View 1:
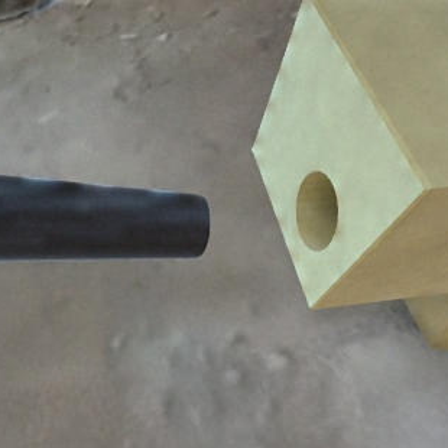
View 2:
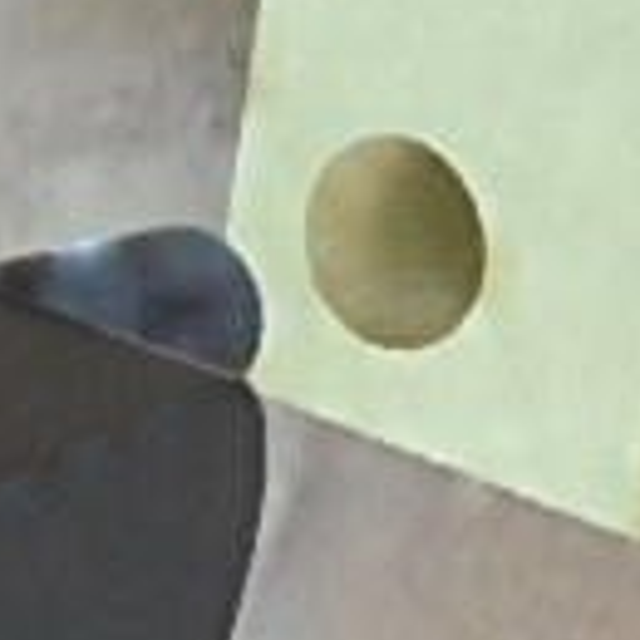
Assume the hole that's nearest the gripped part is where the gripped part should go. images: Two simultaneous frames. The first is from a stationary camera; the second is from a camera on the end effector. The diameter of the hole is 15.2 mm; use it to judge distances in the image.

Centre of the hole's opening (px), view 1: (314,212)
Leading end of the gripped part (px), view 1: (201,227)
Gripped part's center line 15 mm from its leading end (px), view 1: (121,223)
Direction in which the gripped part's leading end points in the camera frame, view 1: [0.98, 0.01, 0.18]
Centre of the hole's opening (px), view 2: (393,243)
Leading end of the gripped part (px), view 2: (189,312)
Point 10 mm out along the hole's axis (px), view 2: (305,268)
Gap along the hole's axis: 22.4 mm
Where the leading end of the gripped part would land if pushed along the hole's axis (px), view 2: (392,254)
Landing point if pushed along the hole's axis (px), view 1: (316,214)
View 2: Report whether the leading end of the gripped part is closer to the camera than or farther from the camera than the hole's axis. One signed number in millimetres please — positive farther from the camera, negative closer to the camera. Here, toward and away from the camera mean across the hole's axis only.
0.3
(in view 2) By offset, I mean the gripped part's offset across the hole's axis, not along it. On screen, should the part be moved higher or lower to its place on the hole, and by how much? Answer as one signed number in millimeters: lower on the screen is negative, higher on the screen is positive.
+0.7 mm
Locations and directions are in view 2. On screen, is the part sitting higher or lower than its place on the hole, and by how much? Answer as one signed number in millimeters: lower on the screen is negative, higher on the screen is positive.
-0.7 mm
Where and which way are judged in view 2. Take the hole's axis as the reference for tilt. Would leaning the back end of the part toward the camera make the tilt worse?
Yes
